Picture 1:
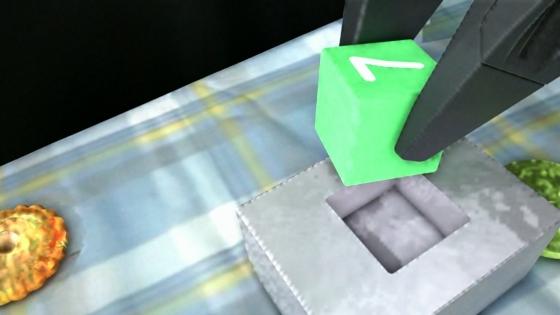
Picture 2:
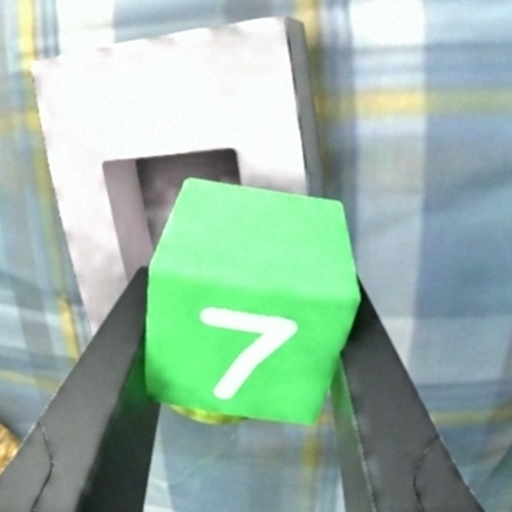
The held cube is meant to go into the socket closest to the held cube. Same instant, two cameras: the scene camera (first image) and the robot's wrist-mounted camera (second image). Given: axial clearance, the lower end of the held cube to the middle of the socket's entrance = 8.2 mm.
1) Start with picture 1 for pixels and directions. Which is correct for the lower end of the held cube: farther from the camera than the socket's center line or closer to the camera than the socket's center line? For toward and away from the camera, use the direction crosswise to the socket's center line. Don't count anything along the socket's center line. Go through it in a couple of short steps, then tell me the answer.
Picture 1: leading end at [372, 149], socket at [395, 209]
Picture 2: leading end at [253, 254], socket at [177, 223]
Let g be the gap along the axis, d the offset away from picture 1's camera, and s the offset to the right in picture 1
s ≈ -9.8 mm
In picture 1 it looks 17.3 mm out along the axis: 0.57 g + 0.82 d + 0.05 s = 17.3
In picture 2 it looks 15.3 mm across the axis (right is positive): 1.0 d + 0.06 s = 15.3
Solving: g = 8.4 mm, d = 15.9 mm
Answer: farther
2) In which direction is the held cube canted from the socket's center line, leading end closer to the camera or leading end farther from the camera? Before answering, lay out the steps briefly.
If it were straight, the held cube would be seen about 41° from end-on
It's seen about 53° from end-on
Its back end leans 53 - 41 = 12° farther from the camera, so its leading end points closer to the camera
Answer: closer
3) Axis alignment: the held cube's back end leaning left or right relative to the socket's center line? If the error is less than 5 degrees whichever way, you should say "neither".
neither
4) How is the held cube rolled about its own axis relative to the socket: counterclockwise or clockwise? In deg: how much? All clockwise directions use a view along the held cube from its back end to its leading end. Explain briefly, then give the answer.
Across its leading end, its midline runs from [327, 155] to [414, 143]
Matched to the socket, that would run from [334, 164] to [406, 135]
So it's rolled about 18° clockwise
Answer: 18 degrees clockwise
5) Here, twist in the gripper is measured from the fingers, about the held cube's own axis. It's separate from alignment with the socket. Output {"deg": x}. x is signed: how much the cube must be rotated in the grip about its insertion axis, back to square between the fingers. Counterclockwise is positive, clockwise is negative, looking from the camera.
{"deg": 10}
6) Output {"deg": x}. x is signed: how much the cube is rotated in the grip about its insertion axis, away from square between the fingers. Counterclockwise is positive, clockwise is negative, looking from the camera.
{"deg": -10}
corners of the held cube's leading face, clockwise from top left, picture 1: [313, 128], [395, 117], [437, 172], [344, 187]
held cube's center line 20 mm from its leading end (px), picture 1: [382, 96]
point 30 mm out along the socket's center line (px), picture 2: [122, 282]
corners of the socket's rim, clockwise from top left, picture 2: [100, 161], [235, 146], [257, 284], [128, 287]
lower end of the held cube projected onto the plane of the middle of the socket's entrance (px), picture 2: [260, 239]
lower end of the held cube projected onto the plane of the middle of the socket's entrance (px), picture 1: [370, 165]
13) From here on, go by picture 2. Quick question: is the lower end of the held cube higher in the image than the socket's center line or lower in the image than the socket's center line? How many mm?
2.2 mm lower
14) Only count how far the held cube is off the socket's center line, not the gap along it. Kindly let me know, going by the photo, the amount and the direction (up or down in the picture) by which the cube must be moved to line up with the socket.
Up, 2.2 mm
